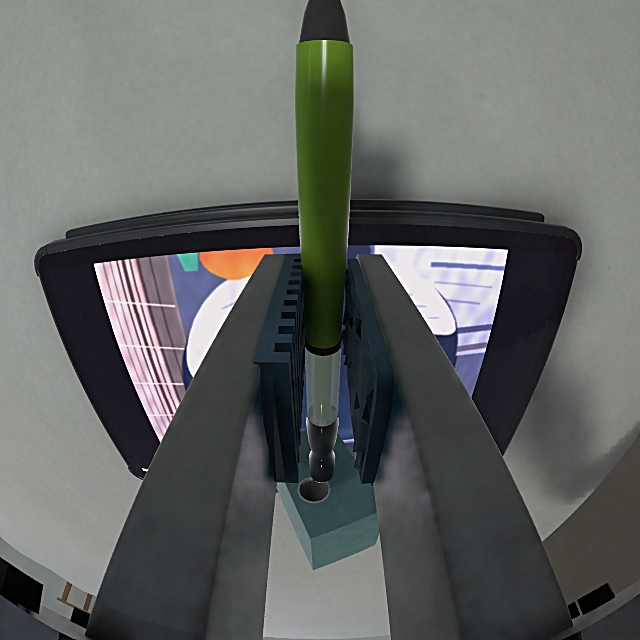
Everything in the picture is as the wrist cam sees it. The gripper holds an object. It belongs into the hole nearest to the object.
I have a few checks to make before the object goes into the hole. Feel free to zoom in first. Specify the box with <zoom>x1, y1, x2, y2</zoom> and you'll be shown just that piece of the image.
<zoom>250, 410, 380, 540</zoom>
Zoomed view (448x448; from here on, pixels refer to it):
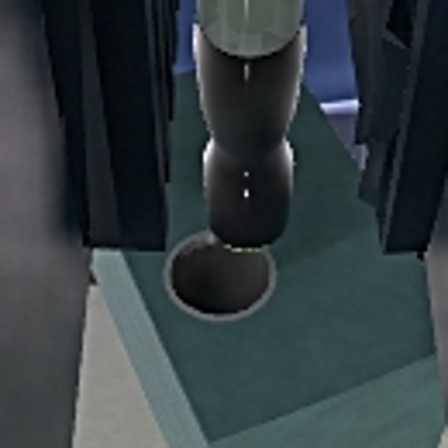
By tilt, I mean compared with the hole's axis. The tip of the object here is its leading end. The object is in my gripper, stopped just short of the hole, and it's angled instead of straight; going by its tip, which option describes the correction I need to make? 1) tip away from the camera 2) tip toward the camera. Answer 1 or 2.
2
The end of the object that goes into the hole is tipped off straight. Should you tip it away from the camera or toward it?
toward
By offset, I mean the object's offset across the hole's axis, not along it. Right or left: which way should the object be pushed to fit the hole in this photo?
It should be pushed to the left.
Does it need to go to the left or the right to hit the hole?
left
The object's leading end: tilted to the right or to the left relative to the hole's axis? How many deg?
0 degrees
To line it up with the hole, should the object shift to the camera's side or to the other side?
the camera's side
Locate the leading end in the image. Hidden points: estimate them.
[247, 219]
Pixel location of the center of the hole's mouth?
[220, 273]
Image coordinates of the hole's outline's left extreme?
[169, 273]
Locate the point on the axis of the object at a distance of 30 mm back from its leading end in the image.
[249, 79]
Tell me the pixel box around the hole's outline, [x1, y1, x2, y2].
[170, 234, 270, 315]
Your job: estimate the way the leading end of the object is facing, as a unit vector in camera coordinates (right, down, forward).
[0.00, 0.80, 0.60]
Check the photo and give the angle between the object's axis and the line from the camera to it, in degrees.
26 degrees
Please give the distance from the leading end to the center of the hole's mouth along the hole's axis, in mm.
8.0 mm
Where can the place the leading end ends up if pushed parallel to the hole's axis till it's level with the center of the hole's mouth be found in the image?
[247, 255]
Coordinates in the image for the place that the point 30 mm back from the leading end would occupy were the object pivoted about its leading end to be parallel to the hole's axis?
[248, 45]
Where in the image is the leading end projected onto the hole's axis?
[219, 238]
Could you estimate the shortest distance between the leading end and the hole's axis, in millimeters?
4.2 mm
